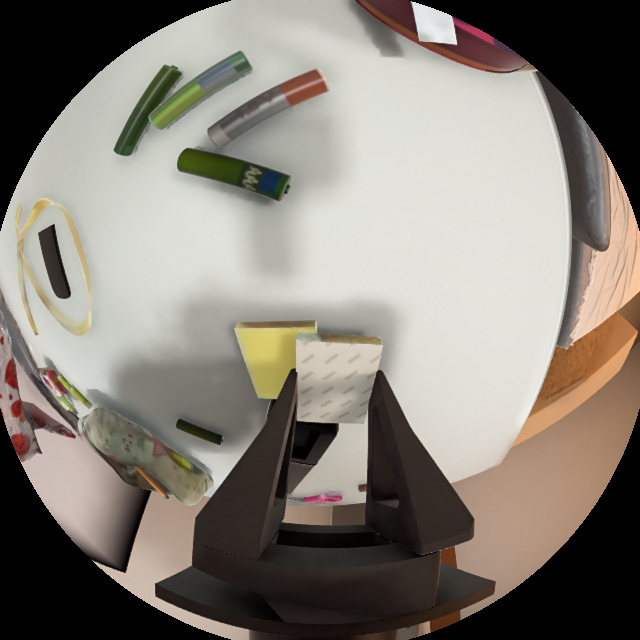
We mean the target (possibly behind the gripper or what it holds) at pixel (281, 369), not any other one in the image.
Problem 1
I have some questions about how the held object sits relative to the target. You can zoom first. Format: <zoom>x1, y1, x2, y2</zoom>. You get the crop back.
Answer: <zoom>180, 190, 490, 500</zoom>
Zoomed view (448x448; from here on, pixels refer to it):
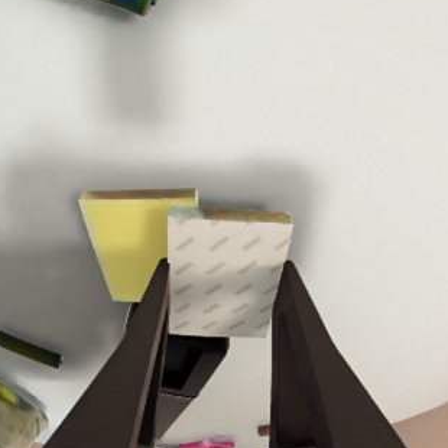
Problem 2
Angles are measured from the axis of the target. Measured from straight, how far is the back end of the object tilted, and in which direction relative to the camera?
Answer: 8.0°, toward the camera
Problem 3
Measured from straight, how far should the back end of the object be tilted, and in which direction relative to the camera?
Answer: 8.0°, away from the camera
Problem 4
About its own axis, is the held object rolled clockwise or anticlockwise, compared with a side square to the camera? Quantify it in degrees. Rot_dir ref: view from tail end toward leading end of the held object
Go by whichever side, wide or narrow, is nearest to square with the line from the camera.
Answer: Clockwise, 6.4 degrees
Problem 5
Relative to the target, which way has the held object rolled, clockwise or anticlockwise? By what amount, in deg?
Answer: Clockwise, 6.1 degrees
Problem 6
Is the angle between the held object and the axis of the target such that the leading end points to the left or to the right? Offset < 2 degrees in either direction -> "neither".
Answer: neither
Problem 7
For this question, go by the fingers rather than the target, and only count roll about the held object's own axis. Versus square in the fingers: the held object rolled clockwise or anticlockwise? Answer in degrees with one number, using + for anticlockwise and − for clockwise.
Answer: 0.5
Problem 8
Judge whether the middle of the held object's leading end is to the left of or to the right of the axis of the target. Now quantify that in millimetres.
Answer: Right, 27 mm
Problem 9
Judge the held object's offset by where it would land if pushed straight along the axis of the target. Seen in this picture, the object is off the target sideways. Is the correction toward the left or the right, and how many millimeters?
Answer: Toward the left, 27 mm
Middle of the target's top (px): (146, 259)
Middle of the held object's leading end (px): (223, 273)
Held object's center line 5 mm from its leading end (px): (223, 282)
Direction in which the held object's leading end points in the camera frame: [0.03, -0.41, 0.91]
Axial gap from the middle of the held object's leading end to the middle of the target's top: 4 mm
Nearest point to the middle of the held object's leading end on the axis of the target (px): (144, 266)
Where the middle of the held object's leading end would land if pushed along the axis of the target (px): (223, 265)
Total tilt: 8.0 degrees
